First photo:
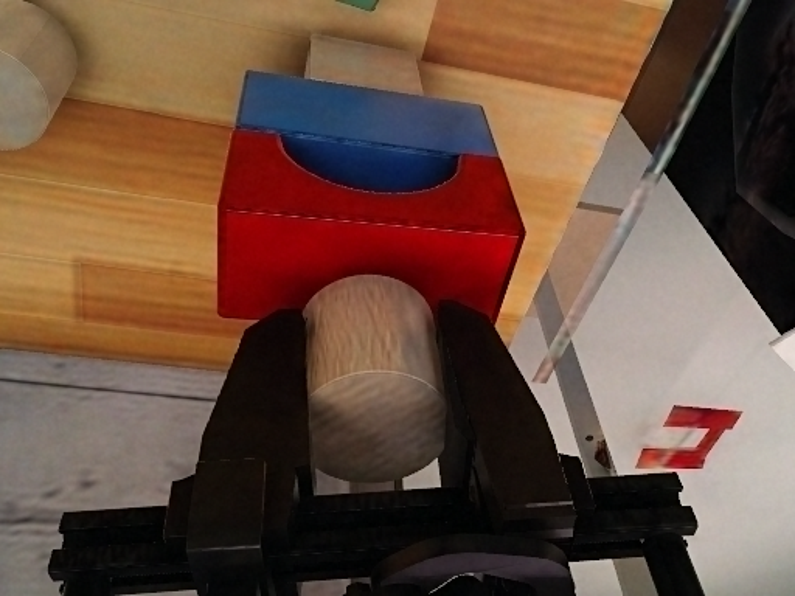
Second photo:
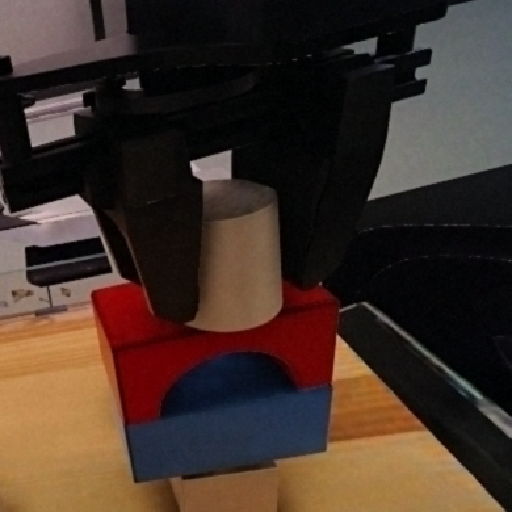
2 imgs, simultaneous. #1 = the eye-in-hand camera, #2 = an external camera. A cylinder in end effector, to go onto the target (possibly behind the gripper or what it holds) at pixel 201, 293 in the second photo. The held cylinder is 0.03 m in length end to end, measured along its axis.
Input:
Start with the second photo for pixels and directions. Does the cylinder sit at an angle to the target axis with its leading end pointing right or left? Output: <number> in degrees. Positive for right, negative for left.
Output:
3

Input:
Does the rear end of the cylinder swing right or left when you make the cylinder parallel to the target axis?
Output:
right

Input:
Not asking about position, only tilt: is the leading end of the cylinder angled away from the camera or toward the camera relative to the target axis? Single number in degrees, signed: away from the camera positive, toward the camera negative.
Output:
-5

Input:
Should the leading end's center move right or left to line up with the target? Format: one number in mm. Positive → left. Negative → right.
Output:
4.8

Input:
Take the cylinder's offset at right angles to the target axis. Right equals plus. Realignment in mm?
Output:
-4.8 mm

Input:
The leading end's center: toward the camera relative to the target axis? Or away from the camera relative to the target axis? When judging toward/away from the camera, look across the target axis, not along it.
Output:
toward
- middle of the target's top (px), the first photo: (367, 278)
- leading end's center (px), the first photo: (366, 328)
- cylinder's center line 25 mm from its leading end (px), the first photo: (372, 414)
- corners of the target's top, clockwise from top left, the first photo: (216, 205), (529, 233), (493, 338), (216, 320)
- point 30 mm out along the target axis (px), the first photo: (375, 388)
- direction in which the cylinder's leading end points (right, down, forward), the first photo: [-0.08, -0.59, 0.81]
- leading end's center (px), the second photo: (221, 301)
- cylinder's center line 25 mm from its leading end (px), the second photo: (212, 214)
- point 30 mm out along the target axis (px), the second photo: (196, 200)
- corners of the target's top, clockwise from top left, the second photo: (88, 289), (277, 247), (342, 299), (112, 349)
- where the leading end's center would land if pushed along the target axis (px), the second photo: (221, 314)
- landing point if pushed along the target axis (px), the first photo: (365, 315)
